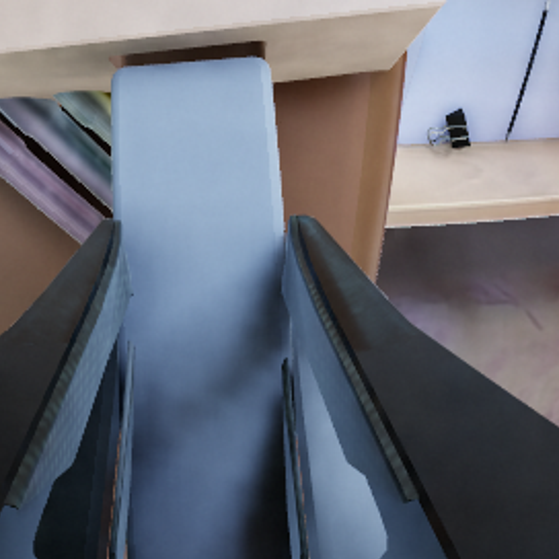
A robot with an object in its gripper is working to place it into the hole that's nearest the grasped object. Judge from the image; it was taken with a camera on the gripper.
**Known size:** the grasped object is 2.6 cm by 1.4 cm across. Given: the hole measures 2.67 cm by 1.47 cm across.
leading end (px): (192, 73)
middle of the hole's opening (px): (189, 59)
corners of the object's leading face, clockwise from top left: (110, 65), (267, 52), (266, 80), (126, 91)
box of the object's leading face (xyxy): [110, 52, 267, 91]
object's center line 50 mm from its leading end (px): (207, 374)
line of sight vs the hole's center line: 75°
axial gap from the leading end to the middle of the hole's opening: 3.1 mm
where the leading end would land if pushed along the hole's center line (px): (190, 55)
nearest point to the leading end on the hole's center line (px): (191, 76)
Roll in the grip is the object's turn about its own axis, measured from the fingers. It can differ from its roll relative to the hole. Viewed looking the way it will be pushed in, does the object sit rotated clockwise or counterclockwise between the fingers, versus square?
counterclockwise
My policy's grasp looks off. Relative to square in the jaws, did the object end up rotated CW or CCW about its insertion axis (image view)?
CCW
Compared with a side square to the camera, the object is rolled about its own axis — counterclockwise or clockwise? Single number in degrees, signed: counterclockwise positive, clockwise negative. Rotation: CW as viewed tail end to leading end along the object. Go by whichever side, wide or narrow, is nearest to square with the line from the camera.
4
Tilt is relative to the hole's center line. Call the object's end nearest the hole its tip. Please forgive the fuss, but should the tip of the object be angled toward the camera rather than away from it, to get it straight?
Yes
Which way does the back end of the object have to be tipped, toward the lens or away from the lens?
Away from the lens
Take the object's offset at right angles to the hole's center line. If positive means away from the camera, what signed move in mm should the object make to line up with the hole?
+2.3 mm
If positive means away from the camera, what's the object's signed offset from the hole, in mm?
-2.3 mm
